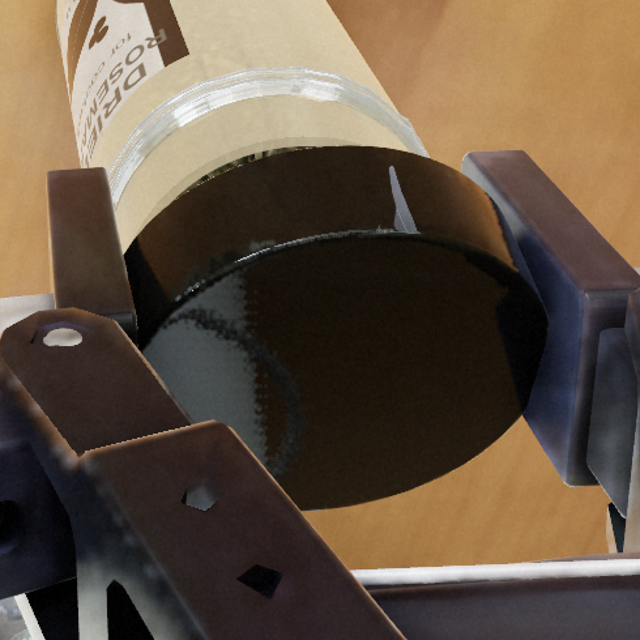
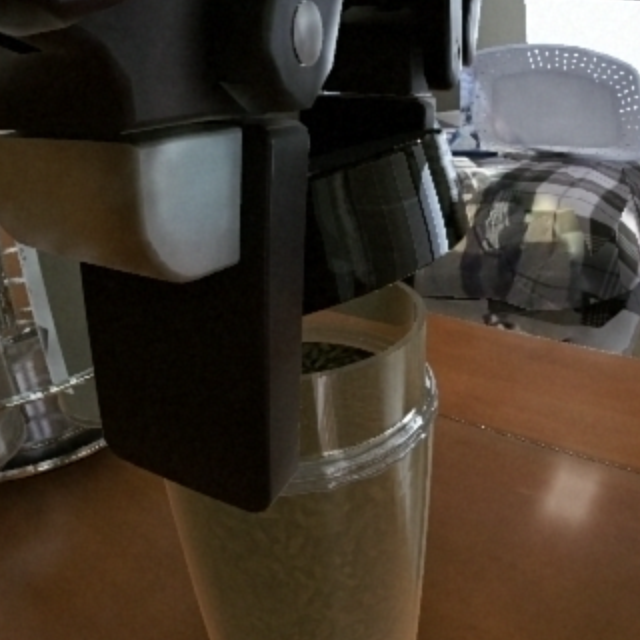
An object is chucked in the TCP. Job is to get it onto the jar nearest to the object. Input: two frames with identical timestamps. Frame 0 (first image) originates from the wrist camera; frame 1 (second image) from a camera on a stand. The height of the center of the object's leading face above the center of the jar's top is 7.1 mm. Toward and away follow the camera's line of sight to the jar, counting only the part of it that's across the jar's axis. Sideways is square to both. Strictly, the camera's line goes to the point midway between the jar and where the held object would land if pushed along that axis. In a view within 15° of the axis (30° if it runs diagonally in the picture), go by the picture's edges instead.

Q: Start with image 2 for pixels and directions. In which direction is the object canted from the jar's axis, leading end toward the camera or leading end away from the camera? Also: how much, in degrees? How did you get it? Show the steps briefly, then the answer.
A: If it were straight, the object would be seen about 71° from end-on
It's seen about 78° from end-on
Its rear end leans 78 - 71 = 7° away from the camera, so its leading end points toward the camera
Answer: 7° toward
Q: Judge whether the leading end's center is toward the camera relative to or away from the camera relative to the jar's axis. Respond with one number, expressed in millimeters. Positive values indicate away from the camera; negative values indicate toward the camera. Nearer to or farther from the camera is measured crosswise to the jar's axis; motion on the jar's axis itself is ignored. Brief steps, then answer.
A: Image 2: leading end at x=302, y=266, jar at x=283, y=311
Image 1: leading end at x=309, y=295, jar at x=289, y=288
Let g be the gap along the axis, d the offset away from image 2's camera, and s the offset to the right in image 2
s ≈ 3.1 mm
In image 2 it looks 5.7 mm out along the axis: 0.92 g + 0.39 d - 0.01 s = 5.7
In image 1 it looks 1.7 mm across the axis (right is positive): -0.99 d - 0.14 s = 1.7
Solving: g = 7.1 mm, d = -2.2 mm
Answer: -2.2
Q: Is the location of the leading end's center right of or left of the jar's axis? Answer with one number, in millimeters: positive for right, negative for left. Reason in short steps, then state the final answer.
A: Leading end at x=302, y=266, jar at x=283, y=311
Gap along the axis ≈ 7.1 mm
Pushed straight on, it lands at x=306, y=315
Its miss has a component of 22.2 px right
Scale that way ≈ 7.26 px/mm
Offset = 22.2 / 7.26 = 3.1 mm
Answer: 3.1
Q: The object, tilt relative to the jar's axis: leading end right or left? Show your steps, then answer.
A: Leading end at x=302, y=266
10 mm back along its center line: x=280, y=193
If it were straight, that would be at x=297, y=191
The difference has a component of 17.4 px left
At about 7.81 px/mm, that's 17.4 / 7.81 = 2.2 mm
Its rear end leans asin(2.2 / 10) = 13° that way, so its leading end points right
Answer: right
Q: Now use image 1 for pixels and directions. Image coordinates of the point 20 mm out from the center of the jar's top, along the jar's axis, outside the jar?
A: x=332, y=397
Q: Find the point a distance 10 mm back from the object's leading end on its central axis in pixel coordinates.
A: x=329, y=368
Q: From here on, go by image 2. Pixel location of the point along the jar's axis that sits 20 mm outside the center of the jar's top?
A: x=271, y=168
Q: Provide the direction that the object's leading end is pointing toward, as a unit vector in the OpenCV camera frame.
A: [0.29, 0.94, 0.20]
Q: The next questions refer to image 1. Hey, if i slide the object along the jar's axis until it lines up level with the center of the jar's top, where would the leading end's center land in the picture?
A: x=294, y=261
